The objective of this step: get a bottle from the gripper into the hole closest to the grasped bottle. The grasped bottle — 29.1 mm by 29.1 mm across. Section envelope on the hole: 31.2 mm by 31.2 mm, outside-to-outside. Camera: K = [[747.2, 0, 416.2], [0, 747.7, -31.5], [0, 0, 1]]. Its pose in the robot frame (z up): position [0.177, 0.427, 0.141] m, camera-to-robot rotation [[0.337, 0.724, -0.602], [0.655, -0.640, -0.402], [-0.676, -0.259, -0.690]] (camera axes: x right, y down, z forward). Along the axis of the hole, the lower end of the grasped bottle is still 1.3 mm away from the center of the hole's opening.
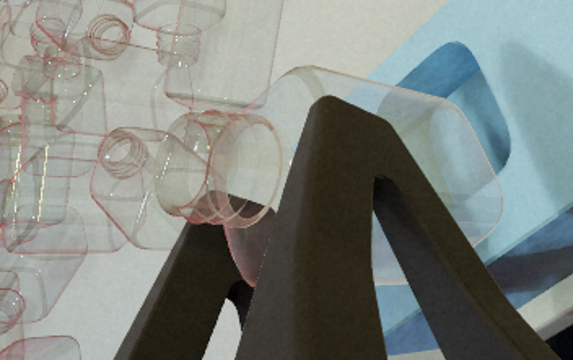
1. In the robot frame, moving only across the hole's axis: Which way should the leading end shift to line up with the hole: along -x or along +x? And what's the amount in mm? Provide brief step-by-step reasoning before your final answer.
Move toward the bottom of the picture ≈ -11.3 mm, along [0.80, -0.60, 0.00]
Move to the far side ≈ 2.7 mm, along [-0.60, -0.80, 0.00]
x: -11.3 × 0.8 + 2.7 × -0.6 = -10.7 mm
Answer: 10.7 mm -x

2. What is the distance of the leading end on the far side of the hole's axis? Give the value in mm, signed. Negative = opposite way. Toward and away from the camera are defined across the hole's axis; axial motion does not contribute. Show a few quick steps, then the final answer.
Leading end at (436,189), hole at (437,131)
Gap along the axis ≈ 1.3 mm
Pushed straight in, it lands at (441,189)
Its miss has a component of 10.0 px to the near side
Scale that way ≈ 3.72 px/mm
Offset = 10.0 / 3.72 = 2.7 mm
Answer: -2.7

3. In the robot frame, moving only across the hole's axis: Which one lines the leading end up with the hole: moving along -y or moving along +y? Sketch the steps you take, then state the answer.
Move toward the bottom of the picture ≈ -11.3 mm, along [0.80, -0.60, 0.00]
Move to the far side ≈ 2.7 mm, along [-0.60, -0.80, 0.00]
y: -11.3 × -0.6 + 2.7 × -0.8 = 4.6 mm
Answer: +y

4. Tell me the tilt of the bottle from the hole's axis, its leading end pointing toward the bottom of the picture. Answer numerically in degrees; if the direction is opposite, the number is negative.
+1

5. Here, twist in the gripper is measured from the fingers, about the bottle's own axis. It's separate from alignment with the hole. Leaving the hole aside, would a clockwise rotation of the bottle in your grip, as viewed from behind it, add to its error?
No

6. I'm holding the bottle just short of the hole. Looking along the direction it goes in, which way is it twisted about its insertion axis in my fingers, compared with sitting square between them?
Counterclockwise

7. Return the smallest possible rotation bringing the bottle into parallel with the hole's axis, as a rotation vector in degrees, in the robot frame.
[3, -1, 0]

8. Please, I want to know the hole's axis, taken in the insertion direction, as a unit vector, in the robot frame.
[0.00, 0.00, -1.00]

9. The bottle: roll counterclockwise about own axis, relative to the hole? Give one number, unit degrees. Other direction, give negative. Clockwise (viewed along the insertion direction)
+2
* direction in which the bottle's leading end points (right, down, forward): [0.63, 0.28, 0.73]
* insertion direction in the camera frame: [0.68, 0.26, 0.69]
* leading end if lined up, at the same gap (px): (433,130)
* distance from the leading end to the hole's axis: 11.6 mm
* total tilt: 4 degrees
